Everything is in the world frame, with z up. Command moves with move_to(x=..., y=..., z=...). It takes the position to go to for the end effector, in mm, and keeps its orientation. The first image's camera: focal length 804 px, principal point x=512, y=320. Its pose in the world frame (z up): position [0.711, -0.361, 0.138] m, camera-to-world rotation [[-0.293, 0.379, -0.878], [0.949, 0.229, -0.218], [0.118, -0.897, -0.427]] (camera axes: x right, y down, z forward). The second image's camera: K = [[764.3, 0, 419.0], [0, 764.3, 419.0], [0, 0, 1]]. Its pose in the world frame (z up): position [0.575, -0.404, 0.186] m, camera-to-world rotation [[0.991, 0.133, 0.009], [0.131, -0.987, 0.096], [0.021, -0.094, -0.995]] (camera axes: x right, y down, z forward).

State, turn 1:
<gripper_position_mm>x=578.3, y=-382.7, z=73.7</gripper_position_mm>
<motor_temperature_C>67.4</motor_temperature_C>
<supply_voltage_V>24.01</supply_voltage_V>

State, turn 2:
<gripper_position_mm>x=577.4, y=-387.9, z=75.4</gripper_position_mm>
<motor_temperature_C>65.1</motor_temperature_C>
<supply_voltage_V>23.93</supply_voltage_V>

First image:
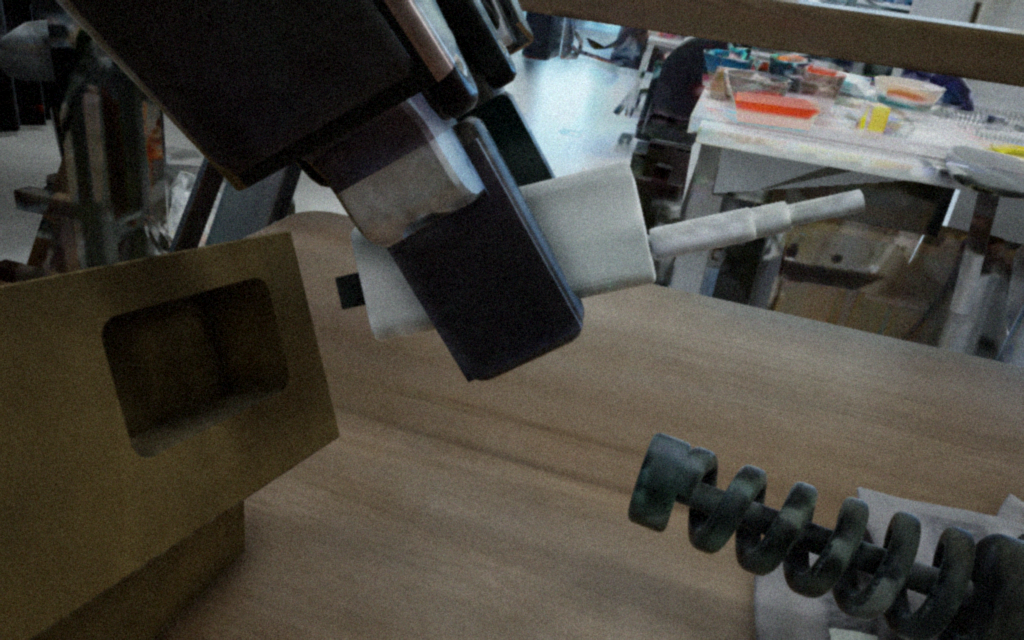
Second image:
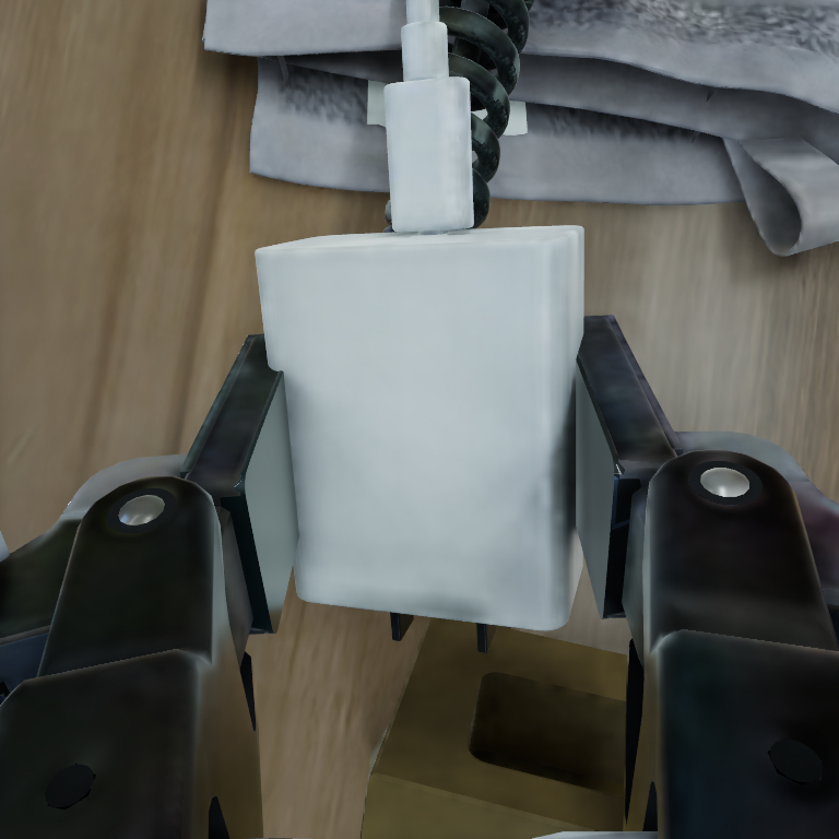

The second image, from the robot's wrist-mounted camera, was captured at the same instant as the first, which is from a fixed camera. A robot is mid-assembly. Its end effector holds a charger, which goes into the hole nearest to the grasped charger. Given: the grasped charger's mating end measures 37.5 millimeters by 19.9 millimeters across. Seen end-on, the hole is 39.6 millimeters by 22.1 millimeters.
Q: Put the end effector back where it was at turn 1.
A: move_to(x=578.3, y=-382.7, z=73.7)
